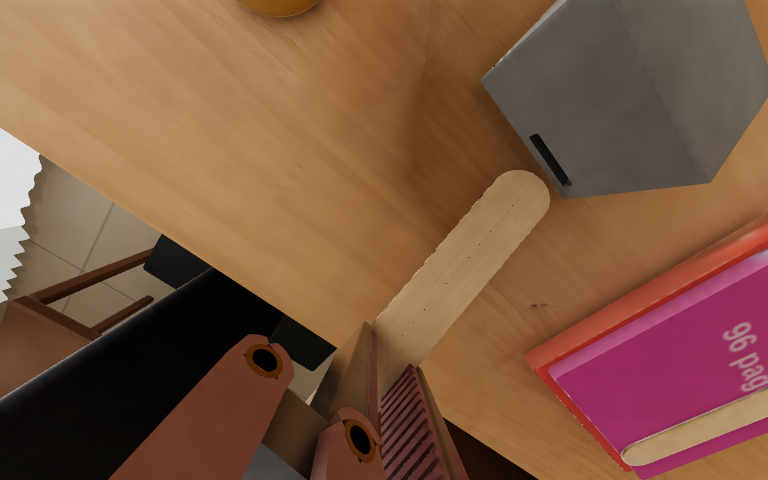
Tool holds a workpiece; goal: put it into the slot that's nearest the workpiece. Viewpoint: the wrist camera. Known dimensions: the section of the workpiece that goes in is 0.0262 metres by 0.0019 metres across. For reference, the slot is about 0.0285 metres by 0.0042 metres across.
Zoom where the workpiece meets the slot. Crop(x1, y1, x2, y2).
crop(370, 90, 660, 380)
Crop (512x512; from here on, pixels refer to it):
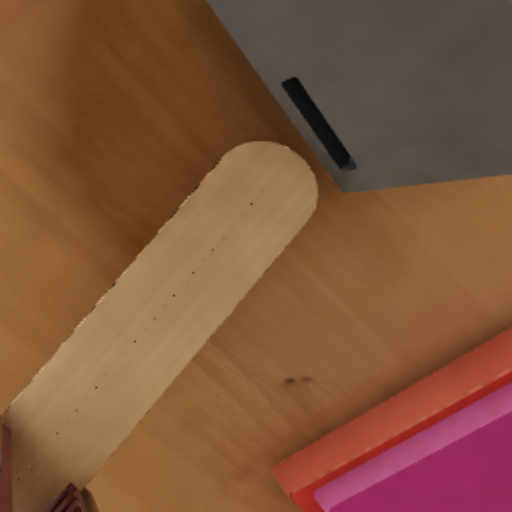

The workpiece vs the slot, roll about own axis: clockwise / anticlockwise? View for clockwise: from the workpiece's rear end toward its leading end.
anticlockwise

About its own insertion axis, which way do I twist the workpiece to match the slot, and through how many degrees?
Clockwise, through 22 degrees.

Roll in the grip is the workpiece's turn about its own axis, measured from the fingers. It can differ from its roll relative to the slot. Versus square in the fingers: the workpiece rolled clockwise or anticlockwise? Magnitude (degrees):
anticlockwise, 10°

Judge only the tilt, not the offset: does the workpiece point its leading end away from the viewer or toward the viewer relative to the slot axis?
toward

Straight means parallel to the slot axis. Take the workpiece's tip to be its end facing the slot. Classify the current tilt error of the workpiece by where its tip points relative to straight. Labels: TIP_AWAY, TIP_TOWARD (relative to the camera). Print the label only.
TIP_TOWARD

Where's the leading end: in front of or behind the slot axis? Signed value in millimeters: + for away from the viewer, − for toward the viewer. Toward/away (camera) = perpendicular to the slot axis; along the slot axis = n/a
7.6

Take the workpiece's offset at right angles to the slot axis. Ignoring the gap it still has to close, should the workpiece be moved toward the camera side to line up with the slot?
Yes
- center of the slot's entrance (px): [320, 126]
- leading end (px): [294, 153]
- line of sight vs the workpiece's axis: 56°
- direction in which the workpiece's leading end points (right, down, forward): [0.66, -0.75, 0.04]
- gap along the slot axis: 3.4 mm
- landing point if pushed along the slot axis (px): [301, 144]
